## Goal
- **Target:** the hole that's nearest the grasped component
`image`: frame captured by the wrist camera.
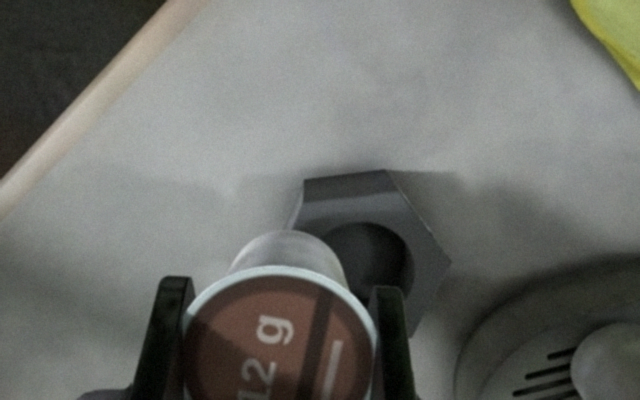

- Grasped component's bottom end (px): (287, 282)
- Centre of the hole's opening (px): (359, 274)
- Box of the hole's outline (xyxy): [304, 221, 415, 323]
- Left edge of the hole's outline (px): (304, 277)
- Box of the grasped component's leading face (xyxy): [230, 228, 344, 333]
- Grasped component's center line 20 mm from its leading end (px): (283, 312)
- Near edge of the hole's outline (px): (357, 221)
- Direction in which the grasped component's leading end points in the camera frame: [-0.01, -0.25, 0.97]
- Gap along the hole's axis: 18.4 mm
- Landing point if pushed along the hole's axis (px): (290, 259)

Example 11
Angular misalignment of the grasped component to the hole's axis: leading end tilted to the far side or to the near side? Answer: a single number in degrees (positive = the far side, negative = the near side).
+1

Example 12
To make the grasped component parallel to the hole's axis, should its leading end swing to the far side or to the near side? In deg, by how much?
1° to the near side

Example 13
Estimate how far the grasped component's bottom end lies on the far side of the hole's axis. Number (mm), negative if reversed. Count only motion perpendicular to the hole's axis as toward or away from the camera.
-7.1

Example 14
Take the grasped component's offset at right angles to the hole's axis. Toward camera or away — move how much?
7.1 mm away from the camera.
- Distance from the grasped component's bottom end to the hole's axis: 25.5 mm
